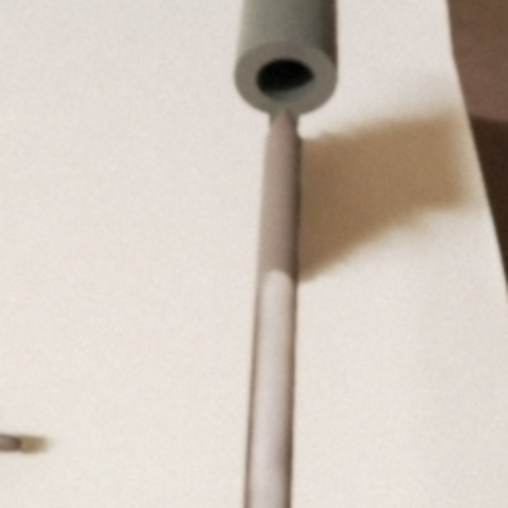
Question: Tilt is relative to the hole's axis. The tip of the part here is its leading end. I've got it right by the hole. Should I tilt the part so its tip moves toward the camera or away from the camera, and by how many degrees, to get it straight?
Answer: Tip toward the camera, 2°
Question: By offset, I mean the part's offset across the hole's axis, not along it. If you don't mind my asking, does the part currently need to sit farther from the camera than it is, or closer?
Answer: closer
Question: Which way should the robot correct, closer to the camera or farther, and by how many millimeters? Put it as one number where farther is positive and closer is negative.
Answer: -4 mm
